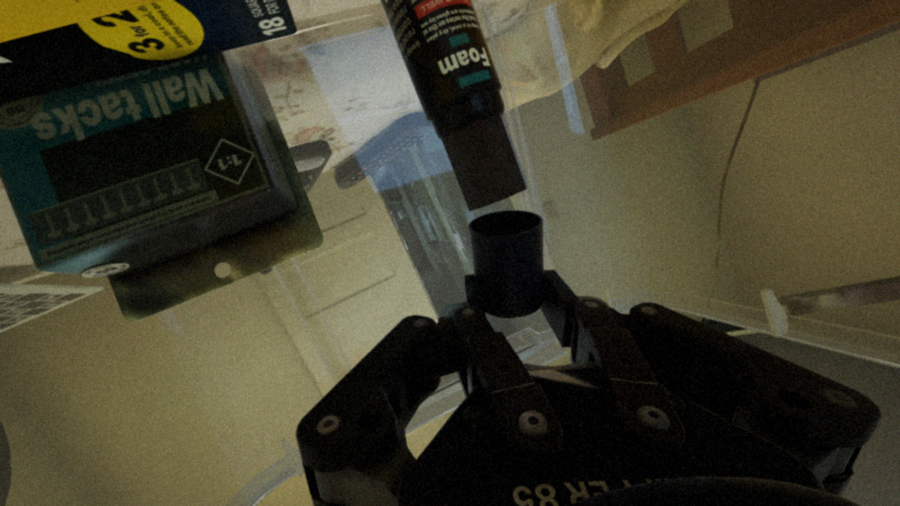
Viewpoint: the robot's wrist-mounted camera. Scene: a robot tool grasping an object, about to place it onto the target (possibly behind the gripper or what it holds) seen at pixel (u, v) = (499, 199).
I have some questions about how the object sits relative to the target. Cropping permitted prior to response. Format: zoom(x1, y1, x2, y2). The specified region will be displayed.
zoom(410, 160, 600, 350)
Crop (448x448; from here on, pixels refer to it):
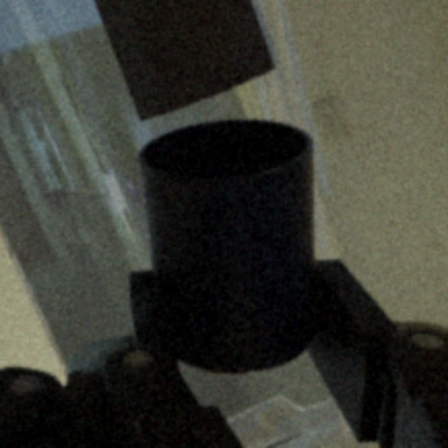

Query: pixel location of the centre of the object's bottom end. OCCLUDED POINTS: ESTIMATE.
[223, 147]

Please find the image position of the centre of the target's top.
[210, 92]

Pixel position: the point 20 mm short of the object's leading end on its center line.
[230, 236]

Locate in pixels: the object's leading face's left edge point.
[137, 157]

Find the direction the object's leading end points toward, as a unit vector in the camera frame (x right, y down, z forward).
[-0.14, -0.90, -0.41]

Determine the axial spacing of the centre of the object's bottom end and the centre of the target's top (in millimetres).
11

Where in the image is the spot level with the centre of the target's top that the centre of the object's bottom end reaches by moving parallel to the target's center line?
[203, 94]

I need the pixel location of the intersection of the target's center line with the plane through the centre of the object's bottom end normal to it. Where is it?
[230, 146]

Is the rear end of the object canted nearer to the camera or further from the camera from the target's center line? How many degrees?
13° further

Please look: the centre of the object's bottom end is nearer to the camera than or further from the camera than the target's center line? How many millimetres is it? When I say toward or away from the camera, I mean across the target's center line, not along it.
Unclear from this view: somewhere between 21 mm nearer and 7 mm further. I'd look again from closer, or from another side.

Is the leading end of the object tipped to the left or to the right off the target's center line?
right

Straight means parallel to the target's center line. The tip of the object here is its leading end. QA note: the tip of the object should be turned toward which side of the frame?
Left
